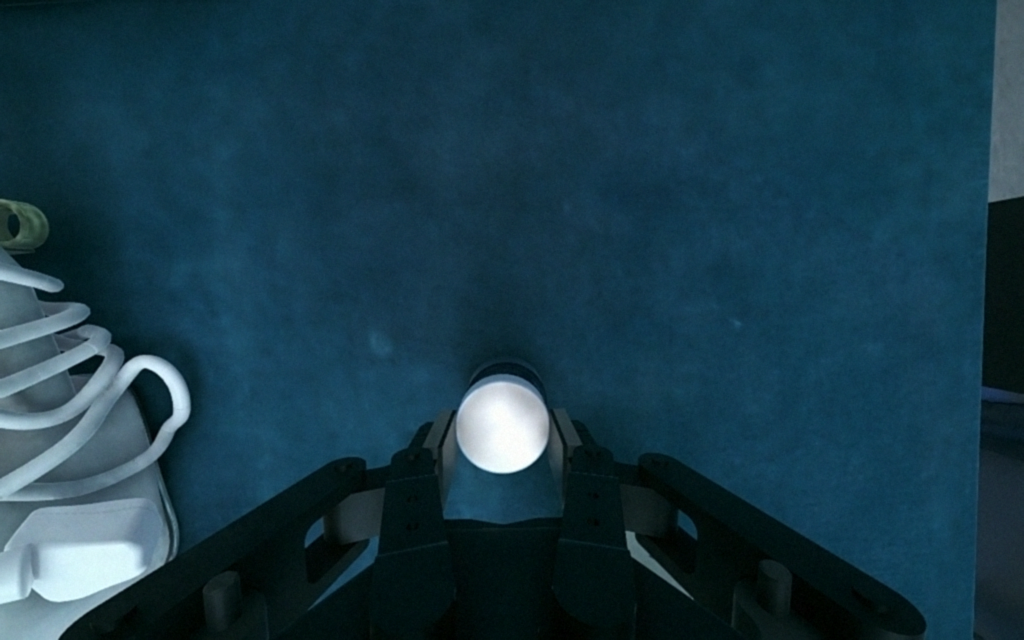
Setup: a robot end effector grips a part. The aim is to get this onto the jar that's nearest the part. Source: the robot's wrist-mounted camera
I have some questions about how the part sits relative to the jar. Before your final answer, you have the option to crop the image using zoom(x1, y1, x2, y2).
zoom(440, 340, 580, 480)
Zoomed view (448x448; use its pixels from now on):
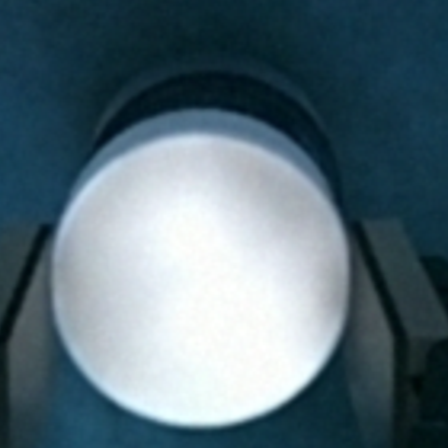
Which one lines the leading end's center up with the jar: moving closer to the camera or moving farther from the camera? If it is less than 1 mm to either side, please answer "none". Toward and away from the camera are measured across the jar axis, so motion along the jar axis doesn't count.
none
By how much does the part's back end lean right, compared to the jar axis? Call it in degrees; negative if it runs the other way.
-1
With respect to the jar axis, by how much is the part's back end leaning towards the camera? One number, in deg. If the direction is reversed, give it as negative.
0
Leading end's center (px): (201, 248)
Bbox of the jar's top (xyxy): [92, 106, 333, 340]
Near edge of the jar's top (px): (208, 104)
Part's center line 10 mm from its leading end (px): (201, 275)
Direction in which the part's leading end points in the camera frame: [-0.02, -0.08, 1.00]
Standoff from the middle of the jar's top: 8.9 mm
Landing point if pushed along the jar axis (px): (200, 227)
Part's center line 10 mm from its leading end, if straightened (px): (202, 275)
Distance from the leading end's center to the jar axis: 2.0 mm
